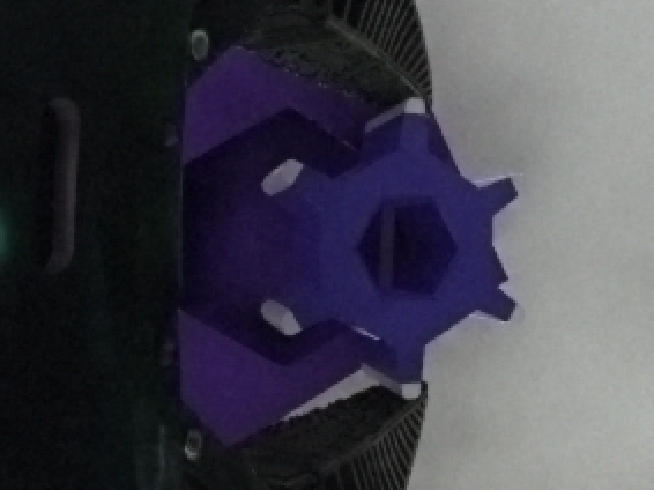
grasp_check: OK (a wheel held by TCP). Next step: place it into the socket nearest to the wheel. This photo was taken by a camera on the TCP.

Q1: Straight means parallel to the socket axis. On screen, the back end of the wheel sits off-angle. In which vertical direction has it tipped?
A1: Up
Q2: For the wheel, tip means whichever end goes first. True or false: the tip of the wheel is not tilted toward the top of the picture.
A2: True
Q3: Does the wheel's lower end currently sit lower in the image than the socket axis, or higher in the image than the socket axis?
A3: lower
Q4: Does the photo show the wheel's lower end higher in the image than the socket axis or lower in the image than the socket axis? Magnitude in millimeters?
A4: 3.8 mm lower
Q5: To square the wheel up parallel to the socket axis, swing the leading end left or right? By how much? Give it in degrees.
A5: 8° right
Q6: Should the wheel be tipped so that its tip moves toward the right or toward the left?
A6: Its tip should move toward the right.
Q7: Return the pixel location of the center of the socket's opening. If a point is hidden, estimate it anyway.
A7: [284, 240]
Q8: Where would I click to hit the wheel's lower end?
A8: [368, 247]
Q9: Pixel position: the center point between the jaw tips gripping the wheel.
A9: [426, 248]
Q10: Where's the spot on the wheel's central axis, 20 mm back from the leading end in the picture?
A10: [389, 248]
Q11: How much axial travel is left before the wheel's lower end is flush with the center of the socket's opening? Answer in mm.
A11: Hard to tell when looking along the axis: probably 0 to 21 mm. A side view would settle it.
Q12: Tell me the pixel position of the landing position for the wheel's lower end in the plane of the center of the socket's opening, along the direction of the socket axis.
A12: [364, 242]
